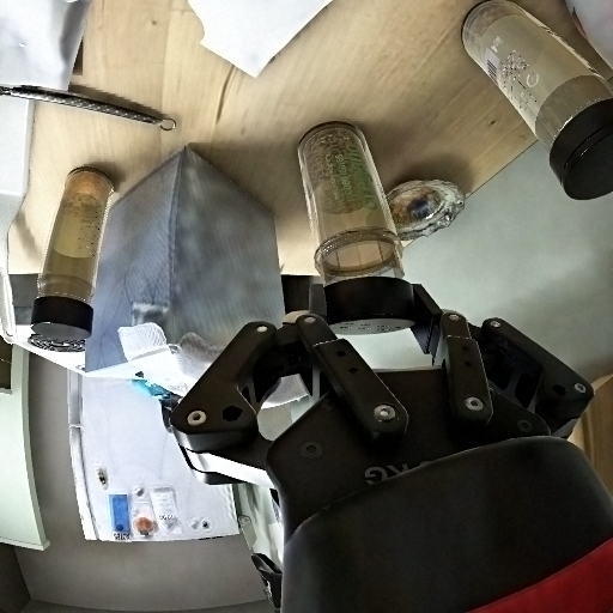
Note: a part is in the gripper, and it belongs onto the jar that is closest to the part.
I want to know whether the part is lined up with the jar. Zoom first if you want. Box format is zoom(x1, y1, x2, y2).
zoom(290, 220, 430, 360)
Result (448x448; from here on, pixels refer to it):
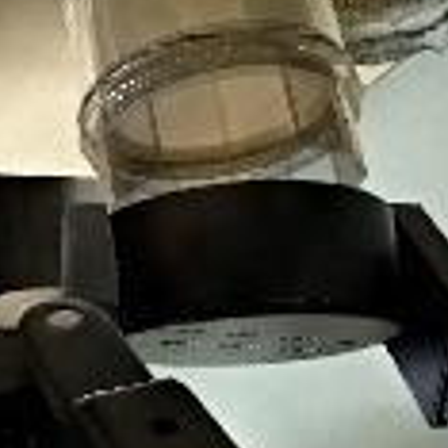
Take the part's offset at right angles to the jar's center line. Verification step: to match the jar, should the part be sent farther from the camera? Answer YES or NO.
NO
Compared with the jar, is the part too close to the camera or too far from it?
Too far
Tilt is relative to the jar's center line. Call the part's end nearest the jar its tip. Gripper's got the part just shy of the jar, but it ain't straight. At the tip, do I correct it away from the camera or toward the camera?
Away
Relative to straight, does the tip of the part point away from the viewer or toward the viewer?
toward
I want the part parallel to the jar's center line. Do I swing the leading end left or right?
Left
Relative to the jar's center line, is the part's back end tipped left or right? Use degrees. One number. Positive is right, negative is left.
-6.7
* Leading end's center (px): (244, 227)
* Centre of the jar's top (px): (238, 200)
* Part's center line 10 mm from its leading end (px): (248, 286)
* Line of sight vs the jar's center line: 69.7°
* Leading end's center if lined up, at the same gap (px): (242, 219)
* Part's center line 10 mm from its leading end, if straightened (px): (255, 284)
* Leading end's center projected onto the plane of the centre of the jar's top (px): (240, 208)
